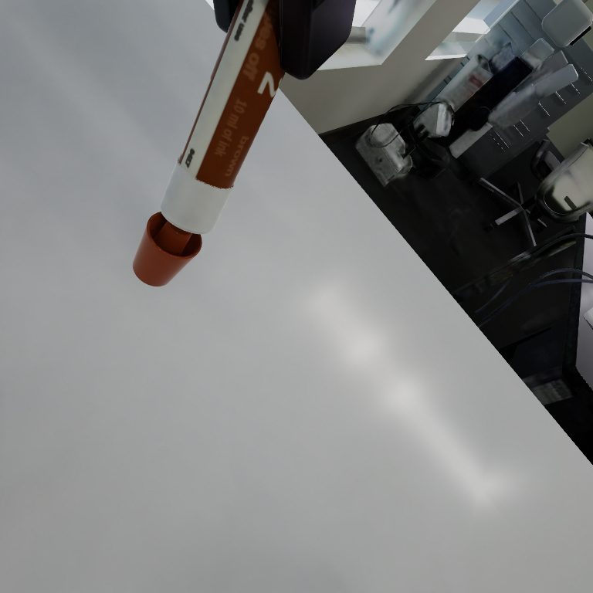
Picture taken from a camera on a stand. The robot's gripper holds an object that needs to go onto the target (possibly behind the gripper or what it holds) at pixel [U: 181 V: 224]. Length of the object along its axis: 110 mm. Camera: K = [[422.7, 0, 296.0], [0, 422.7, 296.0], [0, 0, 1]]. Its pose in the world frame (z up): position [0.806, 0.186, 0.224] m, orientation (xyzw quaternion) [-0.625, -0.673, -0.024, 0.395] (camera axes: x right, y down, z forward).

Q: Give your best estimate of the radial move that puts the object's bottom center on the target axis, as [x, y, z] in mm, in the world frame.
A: [-0.1, -0.2, 0.0]

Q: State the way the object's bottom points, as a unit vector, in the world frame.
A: [0.33, 0.03, -0.94]

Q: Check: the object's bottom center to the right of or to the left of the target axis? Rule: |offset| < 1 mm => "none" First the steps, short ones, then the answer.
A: Bottom at [187, 218], target at [181, 224]
Gap along the axis ≈ 3.8 mm
Pushed straight on, it lands at [182, 225]
Its miss has a component of 0.7 px to the right
Scale that way ≈ 3.25 px/mm
Offset = 0.7 / 3.25 = 0.2 mm
Answer: none

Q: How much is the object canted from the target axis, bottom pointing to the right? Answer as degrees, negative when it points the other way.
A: 9

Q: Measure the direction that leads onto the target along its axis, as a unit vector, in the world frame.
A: [0.00, 0.00, -1.00]

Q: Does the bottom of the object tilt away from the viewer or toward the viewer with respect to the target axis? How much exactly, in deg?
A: 18° toward

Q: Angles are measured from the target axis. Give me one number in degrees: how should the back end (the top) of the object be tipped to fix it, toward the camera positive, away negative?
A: +18°

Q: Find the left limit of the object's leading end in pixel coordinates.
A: [160, 205]

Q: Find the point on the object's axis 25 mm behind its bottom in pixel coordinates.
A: [217, 146]

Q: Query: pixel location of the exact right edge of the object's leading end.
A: [213, 230]

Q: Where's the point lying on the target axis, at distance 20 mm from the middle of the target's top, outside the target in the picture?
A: [207, 184]

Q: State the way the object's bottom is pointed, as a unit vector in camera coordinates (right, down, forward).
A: [-0.48, 0.73, 0.50]

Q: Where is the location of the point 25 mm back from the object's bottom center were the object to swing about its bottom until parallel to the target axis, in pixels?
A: [221, 164]

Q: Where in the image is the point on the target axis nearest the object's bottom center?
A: [186, 217]

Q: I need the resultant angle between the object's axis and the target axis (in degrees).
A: 19
